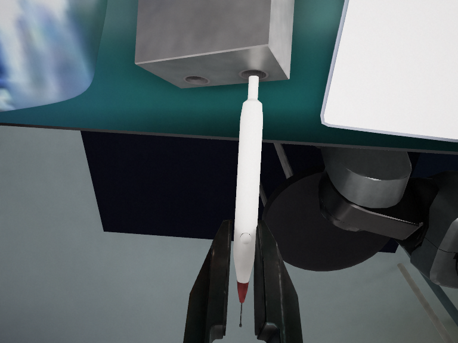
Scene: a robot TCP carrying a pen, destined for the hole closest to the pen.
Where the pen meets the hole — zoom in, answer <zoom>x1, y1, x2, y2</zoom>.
<zoom>200, 40, 330, 170</zoom>
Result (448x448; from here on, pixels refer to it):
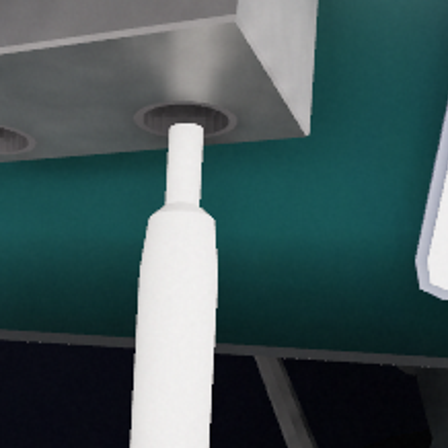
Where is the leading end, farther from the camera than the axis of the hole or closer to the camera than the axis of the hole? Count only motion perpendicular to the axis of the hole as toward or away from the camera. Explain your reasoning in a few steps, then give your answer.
Leading end at (186,129), hole at (185,120)
Gap along the axis ≈ 2.1 mm
Pushed straight in, it lands at (187,116)
Its miss has a component of 4.9 px closer to the camera
Scale that way ≈ 2.34 px/mm
Offset = 4.9 / 2.34 = 2.1 mm
Final answer: closer
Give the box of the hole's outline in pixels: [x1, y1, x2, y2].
[141, 104, 229, 135]
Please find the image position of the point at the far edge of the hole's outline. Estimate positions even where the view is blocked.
(184,135)
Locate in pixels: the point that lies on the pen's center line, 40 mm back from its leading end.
(171,388)
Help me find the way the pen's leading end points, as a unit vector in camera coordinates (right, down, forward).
[0.06, -1.00, 0.01]
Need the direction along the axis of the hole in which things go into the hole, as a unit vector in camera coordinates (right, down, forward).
[0.06, -1.00, 0.00]
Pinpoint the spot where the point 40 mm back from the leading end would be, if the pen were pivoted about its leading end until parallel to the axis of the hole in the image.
(170,388)
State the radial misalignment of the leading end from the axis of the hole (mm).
2.1 mm
